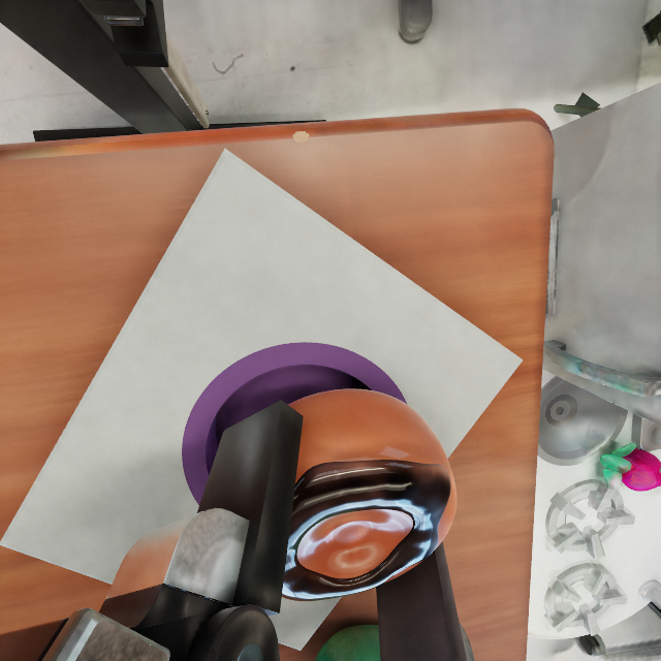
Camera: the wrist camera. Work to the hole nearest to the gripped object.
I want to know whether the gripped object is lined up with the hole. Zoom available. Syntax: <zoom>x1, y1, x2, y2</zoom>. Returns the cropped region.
<zoom>150, 230, 540, 620</zoom>
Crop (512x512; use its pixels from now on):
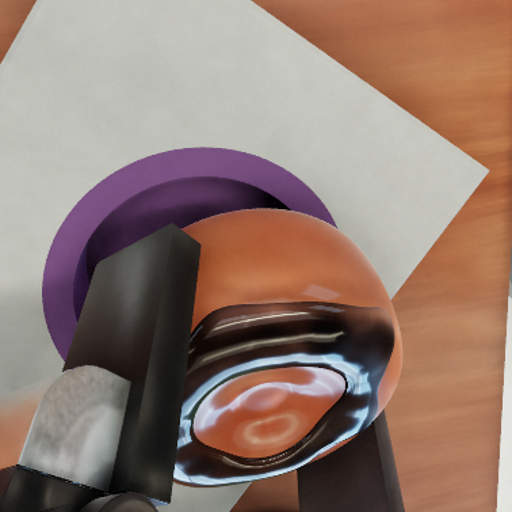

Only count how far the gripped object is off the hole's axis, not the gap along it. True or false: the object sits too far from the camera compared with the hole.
False

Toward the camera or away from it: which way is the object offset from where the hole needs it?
Toward

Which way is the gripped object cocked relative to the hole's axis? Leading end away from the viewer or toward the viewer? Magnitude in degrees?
Toward, 16°

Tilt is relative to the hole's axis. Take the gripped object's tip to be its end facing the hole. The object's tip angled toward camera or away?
toward

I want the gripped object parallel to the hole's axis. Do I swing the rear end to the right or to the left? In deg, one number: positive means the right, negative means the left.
-1

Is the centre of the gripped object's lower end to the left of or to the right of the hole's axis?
Right

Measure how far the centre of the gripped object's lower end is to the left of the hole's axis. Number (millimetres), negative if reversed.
-9.6

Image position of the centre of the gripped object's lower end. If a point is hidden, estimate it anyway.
(242, 302)

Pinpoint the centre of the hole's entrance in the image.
(201, 294)

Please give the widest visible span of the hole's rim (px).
249 px

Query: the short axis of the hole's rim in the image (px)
218 px

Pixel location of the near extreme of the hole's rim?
(181, 178)

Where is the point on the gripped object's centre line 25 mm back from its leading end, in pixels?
(267, 411)

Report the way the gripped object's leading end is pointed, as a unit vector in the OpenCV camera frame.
[-0.17, -0.49, 0.86]

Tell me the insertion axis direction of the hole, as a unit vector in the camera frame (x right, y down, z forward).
[-0.13, -0.24, 0.96]

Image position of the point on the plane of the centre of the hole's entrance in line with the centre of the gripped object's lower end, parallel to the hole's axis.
(238, 282)

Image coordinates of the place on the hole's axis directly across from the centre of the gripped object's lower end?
(203, 315)
